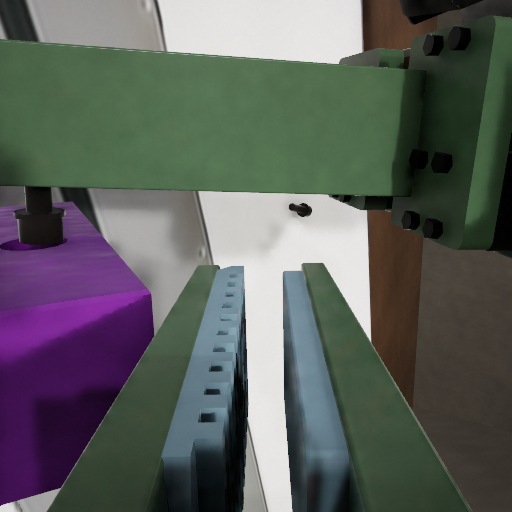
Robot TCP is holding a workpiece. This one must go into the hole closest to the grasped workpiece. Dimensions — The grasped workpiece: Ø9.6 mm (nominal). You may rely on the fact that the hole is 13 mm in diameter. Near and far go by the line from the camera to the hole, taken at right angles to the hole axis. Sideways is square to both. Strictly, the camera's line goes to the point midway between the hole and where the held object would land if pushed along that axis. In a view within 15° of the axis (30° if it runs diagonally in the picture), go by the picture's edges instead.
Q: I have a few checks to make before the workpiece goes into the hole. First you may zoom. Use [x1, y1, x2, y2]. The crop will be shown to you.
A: [0, 160, 140, 300]
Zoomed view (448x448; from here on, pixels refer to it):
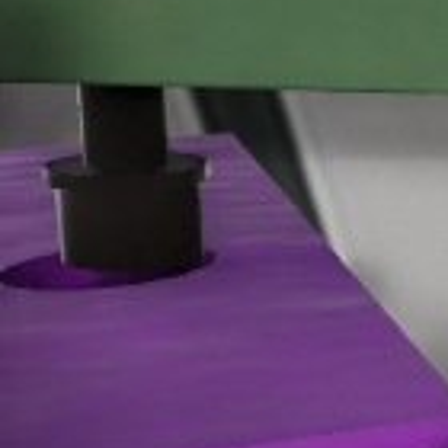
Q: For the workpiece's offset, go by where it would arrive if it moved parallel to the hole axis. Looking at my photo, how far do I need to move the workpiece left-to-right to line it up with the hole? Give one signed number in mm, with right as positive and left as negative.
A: -2 mm
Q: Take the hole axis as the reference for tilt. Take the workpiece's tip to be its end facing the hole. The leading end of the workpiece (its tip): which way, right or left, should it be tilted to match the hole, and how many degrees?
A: Right, 3°
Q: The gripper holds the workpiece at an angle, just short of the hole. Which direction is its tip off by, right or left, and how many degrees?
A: Left, 3 degrees
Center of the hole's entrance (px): x=109, y=265
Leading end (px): x=134, y=256
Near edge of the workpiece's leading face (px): x=136, y=271
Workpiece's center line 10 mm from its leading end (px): x=122, y=98
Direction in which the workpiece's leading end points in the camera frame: [-0.03, 0.97, 0.25]
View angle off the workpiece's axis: 77 deg
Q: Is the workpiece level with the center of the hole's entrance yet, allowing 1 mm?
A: Yes
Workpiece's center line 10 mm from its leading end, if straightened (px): x=114, y=98
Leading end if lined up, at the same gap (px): x=108, y=257
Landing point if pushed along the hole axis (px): x=135, y=264
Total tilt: 3 deg
